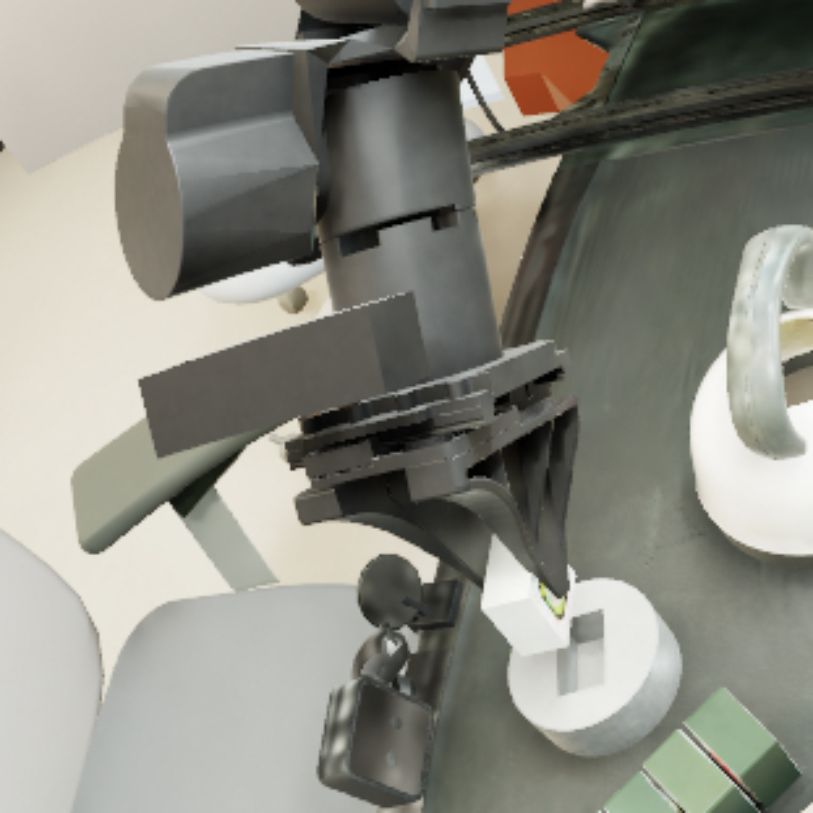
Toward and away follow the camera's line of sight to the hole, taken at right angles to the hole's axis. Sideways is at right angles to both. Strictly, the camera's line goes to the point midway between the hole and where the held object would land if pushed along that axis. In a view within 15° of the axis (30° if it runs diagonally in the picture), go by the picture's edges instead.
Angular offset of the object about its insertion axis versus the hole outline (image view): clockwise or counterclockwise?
clockwise
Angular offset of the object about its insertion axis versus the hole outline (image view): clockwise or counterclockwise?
clockwise
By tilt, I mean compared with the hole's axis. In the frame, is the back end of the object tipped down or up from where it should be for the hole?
up
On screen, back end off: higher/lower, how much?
Higher, 3°
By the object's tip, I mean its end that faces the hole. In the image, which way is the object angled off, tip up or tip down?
Tip down
